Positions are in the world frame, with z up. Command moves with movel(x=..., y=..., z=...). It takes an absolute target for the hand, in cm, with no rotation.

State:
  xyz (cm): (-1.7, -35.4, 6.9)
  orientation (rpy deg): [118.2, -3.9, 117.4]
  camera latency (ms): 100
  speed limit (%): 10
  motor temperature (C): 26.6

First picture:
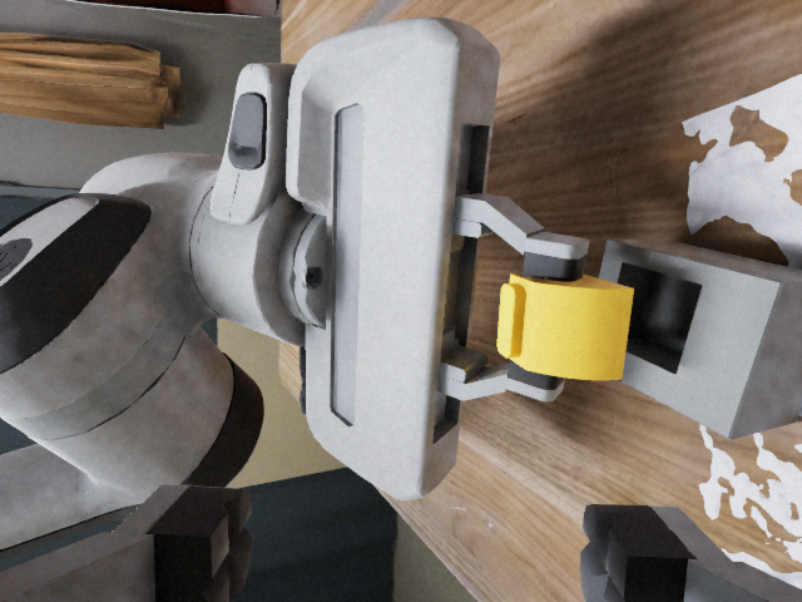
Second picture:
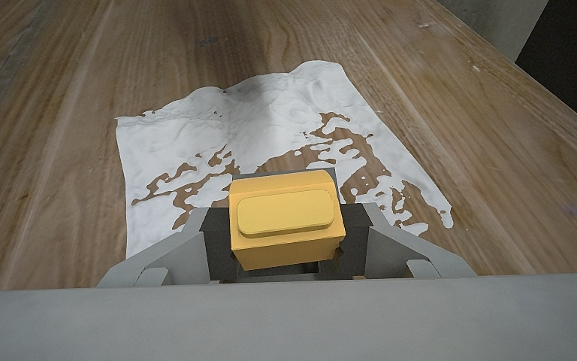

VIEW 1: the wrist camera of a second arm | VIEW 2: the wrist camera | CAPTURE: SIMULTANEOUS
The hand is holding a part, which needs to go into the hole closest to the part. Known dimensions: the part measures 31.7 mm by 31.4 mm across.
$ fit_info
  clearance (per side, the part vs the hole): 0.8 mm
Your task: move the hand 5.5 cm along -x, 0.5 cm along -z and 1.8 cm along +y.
movel(x=-7.2, y=-33.6, z=6.4)
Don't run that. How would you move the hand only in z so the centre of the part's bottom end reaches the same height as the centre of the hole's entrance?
movel(x=-1.7, y=-35.4, z=4.9)
